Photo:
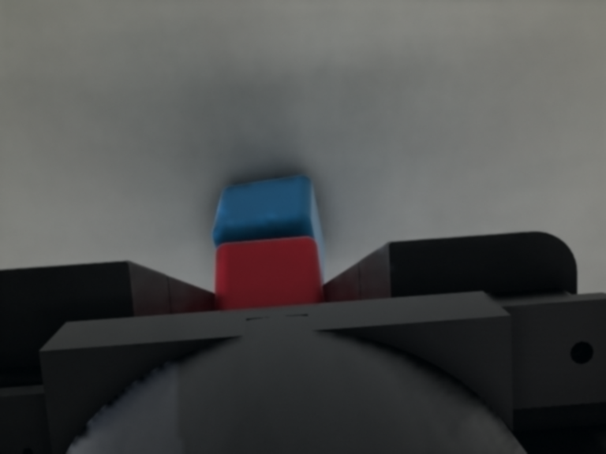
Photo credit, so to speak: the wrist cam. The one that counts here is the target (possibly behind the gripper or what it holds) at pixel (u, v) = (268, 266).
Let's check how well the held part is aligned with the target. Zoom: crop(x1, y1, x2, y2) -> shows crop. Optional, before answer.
crop(120, 140, 360, 380)
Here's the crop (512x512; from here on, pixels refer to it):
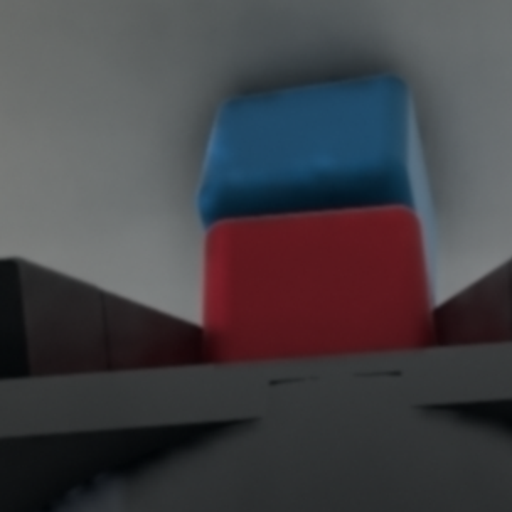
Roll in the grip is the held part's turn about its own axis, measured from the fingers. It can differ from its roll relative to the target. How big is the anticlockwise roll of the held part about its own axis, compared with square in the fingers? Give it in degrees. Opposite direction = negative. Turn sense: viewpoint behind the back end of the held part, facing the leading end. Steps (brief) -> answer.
Across its leading end, its midline runs from (217, 291) to (420, 275)
Square in the fingers, that would run from (217, 290) to (420, 276)
So it's rolled about 1° anticlockwise
Answer: 1
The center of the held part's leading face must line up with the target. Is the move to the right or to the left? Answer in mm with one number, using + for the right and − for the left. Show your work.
Leading end at (319, 283), target at (317, 269)
Gap along the axis ≈ 5.5 mm
Pushed straight on, it lands at (321, 257)
Its miss has a component of 3.4 px to the right
Scale that way ≈ 8.09 px/mm
Offset = 3.4 / 8.09 = 0.4 mm
Answer: -0.4
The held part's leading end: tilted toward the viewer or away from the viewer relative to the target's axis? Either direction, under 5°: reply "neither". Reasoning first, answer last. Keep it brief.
If it were straight, the held part would be seen about 35° from end-on
It's seen about 45° from end-on
Its back end leans 45 - 35 = 10° away from the viewer, so its leading end points toward the viewer
Answer: Toward
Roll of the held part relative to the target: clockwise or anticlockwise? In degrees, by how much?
Clockwise, 8°
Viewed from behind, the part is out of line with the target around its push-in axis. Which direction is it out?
Clockwise
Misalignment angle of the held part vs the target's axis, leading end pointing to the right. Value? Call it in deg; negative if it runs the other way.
-7
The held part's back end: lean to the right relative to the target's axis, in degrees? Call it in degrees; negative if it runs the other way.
7
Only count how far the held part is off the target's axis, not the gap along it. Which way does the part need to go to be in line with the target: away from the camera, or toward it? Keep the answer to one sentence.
It needs to go away from the camera.
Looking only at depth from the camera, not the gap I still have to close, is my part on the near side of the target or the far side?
It's on the near side.
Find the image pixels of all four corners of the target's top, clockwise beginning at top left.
(193, 199), (400, 170), (434, 335), (240, 360)
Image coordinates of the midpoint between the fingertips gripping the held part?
(342, 362)
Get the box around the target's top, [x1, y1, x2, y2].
[193, 170, 434, 360]
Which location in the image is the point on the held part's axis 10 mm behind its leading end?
(322, 345)
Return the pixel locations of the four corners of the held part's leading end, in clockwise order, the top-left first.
(204, 213), (416, 196), (423, 347), (230, 363)
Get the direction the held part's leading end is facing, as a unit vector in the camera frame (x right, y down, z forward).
[-0.07, -0.66, 0.74]
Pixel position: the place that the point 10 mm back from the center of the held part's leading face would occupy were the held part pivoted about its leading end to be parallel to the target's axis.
(313, 333)
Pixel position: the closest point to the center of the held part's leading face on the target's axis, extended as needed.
(314, 295)
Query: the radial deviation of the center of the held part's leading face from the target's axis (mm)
1.8 mm
